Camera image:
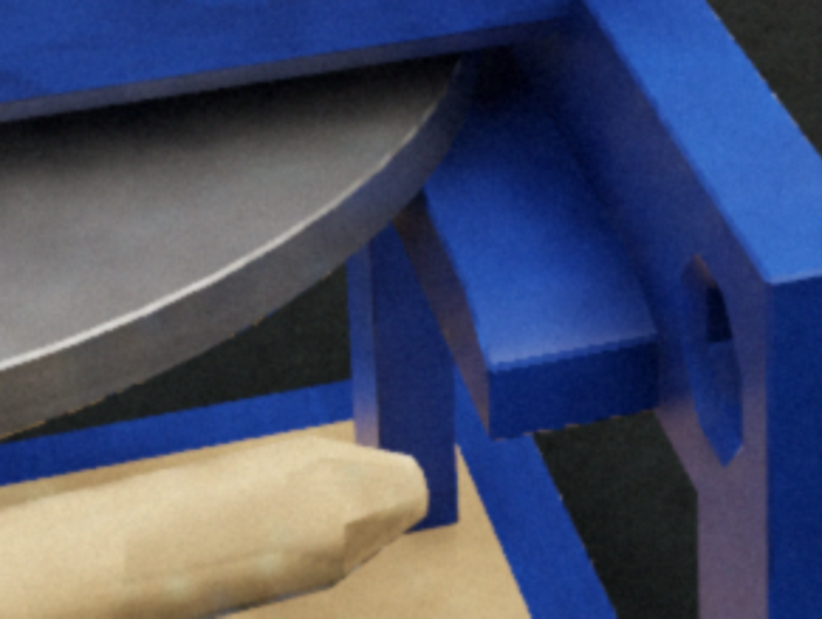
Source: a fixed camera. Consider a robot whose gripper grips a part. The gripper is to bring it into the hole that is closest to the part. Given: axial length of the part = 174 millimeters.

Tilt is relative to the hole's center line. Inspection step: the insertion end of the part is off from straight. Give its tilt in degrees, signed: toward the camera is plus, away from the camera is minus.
-8°

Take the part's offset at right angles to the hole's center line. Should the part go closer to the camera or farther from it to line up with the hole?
Farther

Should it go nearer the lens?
No

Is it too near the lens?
Yes

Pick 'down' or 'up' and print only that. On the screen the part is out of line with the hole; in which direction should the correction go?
up

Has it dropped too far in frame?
Yes

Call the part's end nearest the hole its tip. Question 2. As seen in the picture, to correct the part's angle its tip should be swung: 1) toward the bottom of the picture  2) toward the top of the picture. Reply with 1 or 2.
1

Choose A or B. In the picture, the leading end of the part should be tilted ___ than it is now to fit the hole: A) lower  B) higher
A
